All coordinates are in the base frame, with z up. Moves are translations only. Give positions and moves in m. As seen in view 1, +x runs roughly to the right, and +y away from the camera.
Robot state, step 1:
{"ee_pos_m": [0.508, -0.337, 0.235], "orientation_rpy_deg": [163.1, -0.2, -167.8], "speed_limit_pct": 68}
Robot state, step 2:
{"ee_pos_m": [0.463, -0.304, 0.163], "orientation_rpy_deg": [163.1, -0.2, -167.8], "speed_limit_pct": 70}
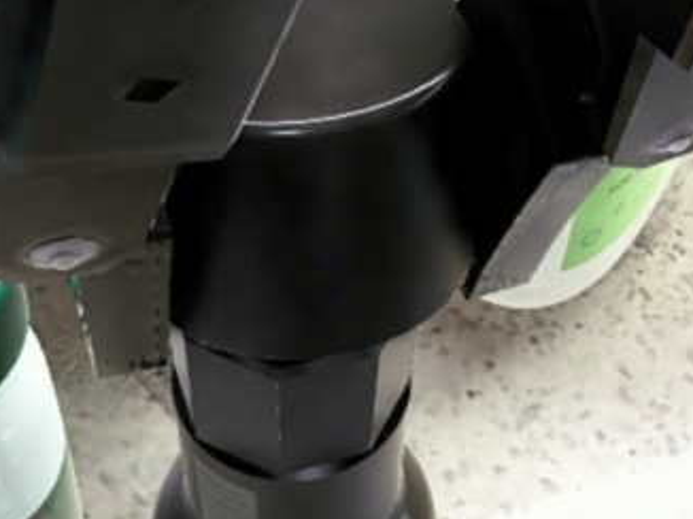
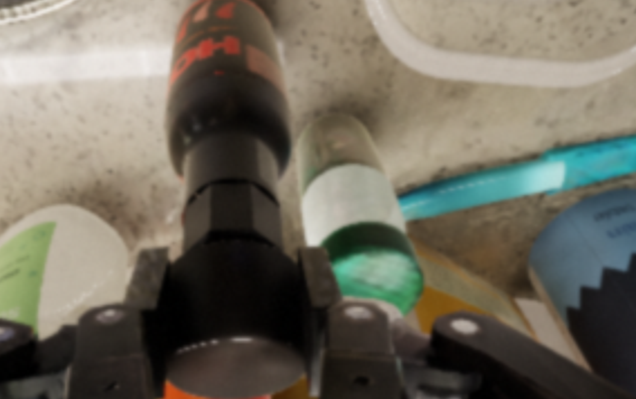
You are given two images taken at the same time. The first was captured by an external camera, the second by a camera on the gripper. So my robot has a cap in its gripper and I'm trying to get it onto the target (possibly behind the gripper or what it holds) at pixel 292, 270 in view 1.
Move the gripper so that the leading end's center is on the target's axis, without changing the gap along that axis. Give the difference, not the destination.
[-0.002, 0.005, 0.000]
